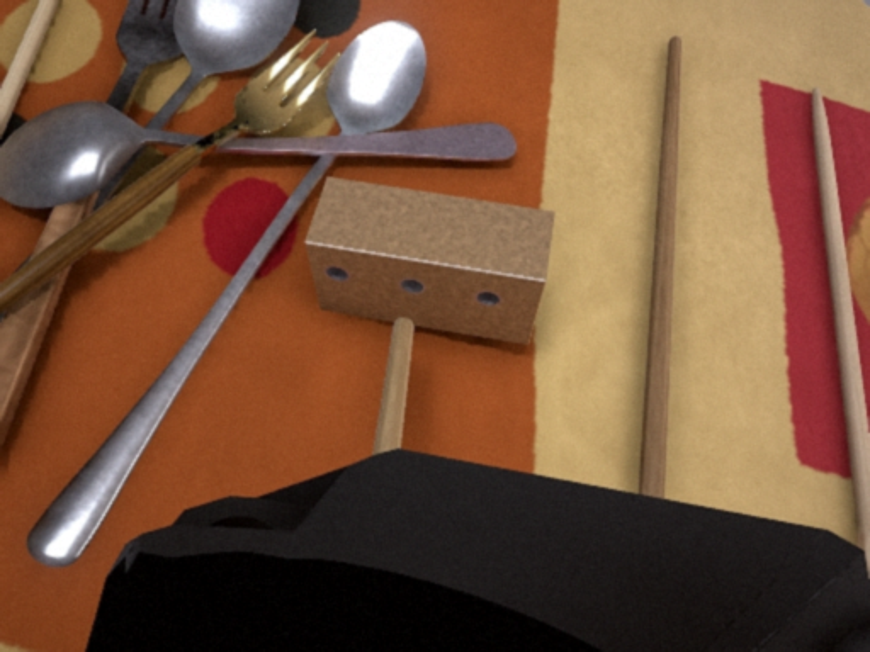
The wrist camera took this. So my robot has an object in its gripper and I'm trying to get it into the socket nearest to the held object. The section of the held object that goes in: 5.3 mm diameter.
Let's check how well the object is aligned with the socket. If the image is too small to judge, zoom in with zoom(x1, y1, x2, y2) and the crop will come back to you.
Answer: zoom(270, 200, 520, 450)
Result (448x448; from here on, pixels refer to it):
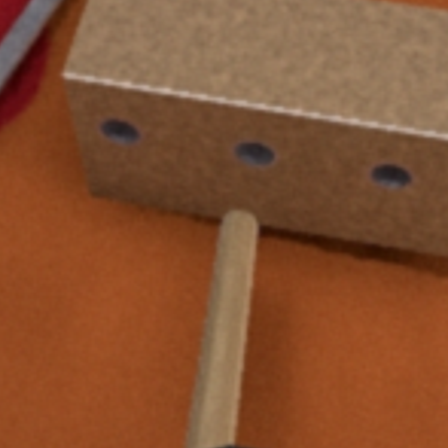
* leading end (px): [240, 220]
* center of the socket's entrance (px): [254, 153]
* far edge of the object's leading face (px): [237, 232]
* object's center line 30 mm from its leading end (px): [217, 385]
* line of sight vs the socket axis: 58 degrees
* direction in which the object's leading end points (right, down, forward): [0.06, -0.69, 0.72]
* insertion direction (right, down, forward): [0.18, -0.85, 0.50]
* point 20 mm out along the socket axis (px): [226, 269]
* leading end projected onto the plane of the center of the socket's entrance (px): [260, 137]
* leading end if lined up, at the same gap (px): [235, 235]

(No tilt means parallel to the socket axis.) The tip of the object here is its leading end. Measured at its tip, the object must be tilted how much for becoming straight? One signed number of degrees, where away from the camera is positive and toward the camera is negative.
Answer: -17°

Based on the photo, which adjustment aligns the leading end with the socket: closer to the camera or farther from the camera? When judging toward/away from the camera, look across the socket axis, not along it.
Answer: farther

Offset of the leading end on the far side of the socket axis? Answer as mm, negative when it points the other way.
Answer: -4.7

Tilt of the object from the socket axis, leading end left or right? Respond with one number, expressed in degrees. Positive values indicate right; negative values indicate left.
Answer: -4

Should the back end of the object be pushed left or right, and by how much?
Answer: Left, 4°
